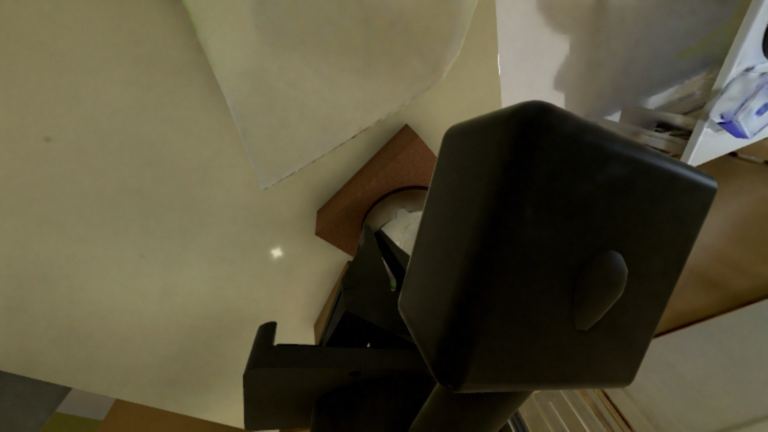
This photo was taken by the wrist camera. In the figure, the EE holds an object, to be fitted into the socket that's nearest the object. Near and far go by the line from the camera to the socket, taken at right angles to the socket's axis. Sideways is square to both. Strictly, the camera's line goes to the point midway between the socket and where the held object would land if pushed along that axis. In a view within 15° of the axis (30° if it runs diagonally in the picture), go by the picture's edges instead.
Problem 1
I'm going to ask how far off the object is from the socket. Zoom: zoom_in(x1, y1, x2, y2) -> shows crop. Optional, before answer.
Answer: zoom_in(310, 150, 490, 330)
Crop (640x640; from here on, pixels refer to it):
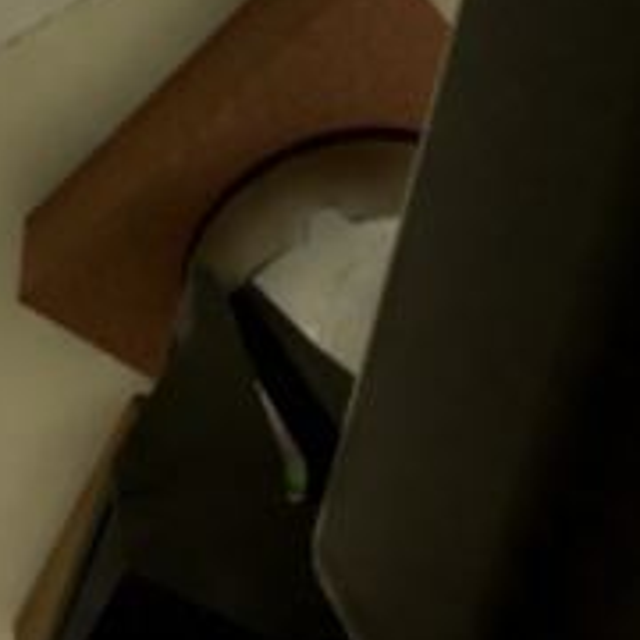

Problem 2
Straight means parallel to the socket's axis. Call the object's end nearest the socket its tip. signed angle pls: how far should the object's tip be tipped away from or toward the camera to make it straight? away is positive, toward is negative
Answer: -3°

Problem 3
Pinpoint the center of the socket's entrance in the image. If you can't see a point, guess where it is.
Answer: (347, 274)

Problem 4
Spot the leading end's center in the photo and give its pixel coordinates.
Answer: (350, 288)

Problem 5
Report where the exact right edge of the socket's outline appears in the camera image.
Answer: (504, 210)

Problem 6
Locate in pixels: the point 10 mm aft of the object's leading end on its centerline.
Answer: (360, 314)

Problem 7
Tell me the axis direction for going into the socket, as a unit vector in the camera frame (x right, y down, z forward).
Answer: [-0.18, -0.57, 0.80]

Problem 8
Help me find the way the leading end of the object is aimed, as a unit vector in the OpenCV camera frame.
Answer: [-0.14, -0.55, 0.83]

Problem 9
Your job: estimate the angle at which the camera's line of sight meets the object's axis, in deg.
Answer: 40

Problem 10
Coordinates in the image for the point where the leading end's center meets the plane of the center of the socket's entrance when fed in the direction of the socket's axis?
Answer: (345, 274)

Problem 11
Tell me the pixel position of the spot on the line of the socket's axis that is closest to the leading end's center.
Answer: (353, 288)

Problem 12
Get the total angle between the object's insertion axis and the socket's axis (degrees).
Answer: 3
